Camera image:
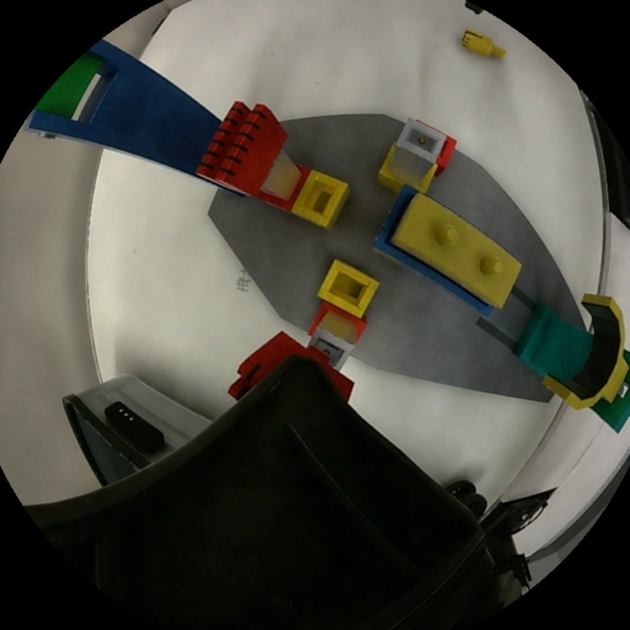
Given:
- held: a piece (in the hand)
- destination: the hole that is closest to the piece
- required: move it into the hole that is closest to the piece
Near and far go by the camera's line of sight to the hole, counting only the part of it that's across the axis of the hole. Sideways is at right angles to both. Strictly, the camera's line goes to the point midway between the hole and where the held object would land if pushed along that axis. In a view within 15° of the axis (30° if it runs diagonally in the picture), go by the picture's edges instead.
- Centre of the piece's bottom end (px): (320, 353)
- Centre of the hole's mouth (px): (327, 352)
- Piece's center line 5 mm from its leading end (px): (317, 357)
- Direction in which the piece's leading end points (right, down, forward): [0.31, -0.28, 0.91]
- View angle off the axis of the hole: 23°
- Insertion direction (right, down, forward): [0.20, -0.22, 0.96]
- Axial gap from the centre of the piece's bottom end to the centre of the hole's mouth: 1.3 mm
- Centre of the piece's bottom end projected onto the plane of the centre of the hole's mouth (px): (320, 352)
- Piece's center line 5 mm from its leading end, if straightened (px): (318, 357)
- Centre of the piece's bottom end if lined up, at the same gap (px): (326, 353)
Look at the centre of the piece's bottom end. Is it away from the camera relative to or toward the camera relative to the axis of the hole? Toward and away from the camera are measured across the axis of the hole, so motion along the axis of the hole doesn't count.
Away
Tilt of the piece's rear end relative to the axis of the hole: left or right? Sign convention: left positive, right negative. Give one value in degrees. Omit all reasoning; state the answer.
5
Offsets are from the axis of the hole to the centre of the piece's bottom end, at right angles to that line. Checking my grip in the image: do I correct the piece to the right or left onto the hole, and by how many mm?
Right, 3.2 mm
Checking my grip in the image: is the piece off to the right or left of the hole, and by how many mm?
Left, 3.2 mm
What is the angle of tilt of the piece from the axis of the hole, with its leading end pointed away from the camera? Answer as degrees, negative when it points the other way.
-7
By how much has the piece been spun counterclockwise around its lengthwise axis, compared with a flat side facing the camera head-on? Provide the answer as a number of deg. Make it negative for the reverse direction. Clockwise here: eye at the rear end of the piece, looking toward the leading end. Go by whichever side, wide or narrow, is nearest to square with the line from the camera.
-1
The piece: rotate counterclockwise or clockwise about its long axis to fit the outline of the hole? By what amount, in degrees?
Counterclockwise, 6°
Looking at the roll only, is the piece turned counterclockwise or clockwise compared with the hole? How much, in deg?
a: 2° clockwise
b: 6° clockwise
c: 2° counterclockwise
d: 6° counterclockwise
b
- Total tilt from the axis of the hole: 8°
